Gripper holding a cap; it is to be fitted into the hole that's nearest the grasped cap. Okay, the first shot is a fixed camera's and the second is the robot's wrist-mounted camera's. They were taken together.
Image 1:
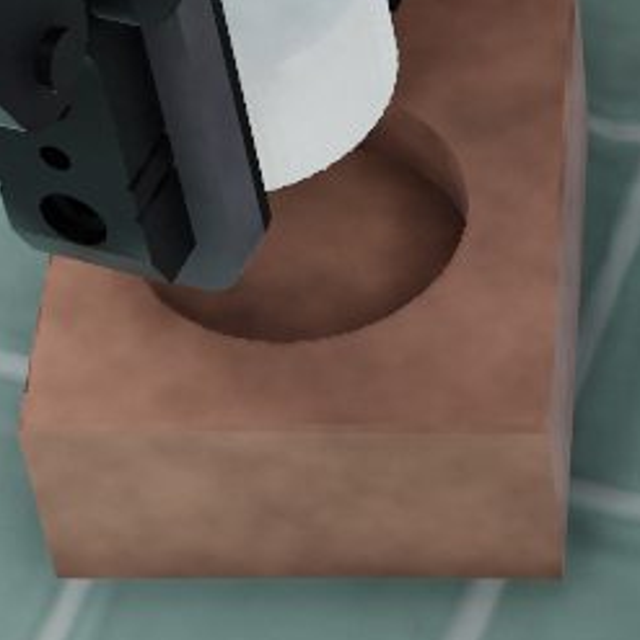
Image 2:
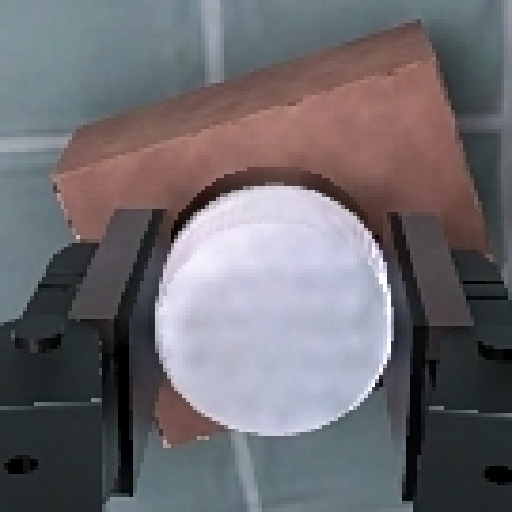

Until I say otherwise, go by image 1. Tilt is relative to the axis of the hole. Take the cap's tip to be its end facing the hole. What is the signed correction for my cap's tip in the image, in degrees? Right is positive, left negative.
-2°

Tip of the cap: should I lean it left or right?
Left.

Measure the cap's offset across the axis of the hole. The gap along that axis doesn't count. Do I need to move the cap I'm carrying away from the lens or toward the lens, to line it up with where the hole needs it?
I need to move it toward the lens.

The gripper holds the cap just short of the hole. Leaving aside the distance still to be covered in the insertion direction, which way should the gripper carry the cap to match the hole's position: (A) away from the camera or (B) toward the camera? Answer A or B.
B

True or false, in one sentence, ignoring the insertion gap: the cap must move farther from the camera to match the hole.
False, it must not move farther from the camera.

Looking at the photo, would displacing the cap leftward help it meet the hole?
No

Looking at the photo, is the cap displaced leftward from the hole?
Yes

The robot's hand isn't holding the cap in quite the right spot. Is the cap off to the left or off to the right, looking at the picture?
It's off to the left.
